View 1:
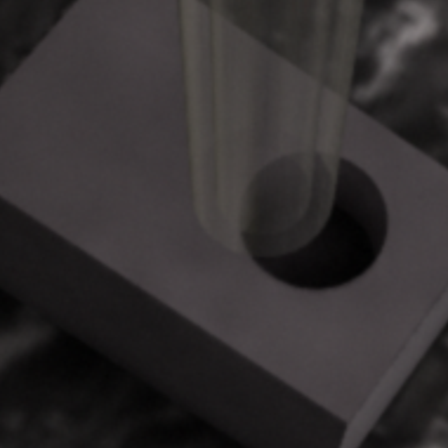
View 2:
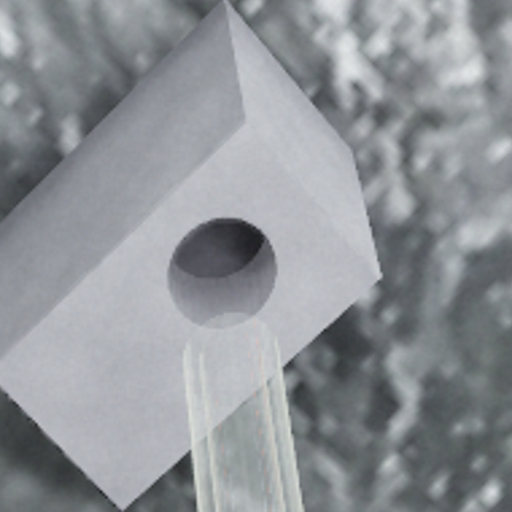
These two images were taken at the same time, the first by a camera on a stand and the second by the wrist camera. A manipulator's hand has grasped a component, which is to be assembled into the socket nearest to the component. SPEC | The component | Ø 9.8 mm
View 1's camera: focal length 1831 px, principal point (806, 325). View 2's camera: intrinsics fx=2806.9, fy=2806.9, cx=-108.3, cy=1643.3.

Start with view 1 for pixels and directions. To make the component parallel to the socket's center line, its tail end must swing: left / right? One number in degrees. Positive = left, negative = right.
-1
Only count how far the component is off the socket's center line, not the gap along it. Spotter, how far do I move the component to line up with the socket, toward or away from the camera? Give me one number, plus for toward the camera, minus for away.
-1.8 mm
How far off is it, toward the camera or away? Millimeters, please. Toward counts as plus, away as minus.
+1.8 mm
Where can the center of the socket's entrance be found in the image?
(314, 219)
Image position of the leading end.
(263, 191)
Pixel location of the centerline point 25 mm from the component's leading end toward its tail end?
(268, 56)
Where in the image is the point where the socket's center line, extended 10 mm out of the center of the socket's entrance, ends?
(321, 178)
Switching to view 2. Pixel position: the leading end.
(230, 360)
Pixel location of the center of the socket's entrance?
(222, 273)
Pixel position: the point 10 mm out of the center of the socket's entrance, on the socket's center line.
(228, 317)
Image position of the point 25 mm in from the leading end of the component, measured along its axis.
(246, 482)
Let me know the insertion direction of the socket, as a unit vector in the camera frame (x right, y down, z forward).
[0.01, -0.76, 0.65]
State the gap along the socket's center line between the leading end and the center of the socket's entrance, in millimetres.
10.4 mm
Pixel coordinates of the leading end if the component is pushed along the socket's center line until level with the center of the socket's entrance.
(224, 315)
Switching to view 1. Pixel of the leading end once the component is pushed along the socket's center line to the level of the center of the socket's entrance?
(259, 234)
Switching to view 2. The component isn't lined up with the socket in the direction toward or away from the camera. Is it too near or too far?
Too far
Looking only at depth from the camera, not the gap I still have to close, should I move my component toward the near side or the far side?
Toward the near side.
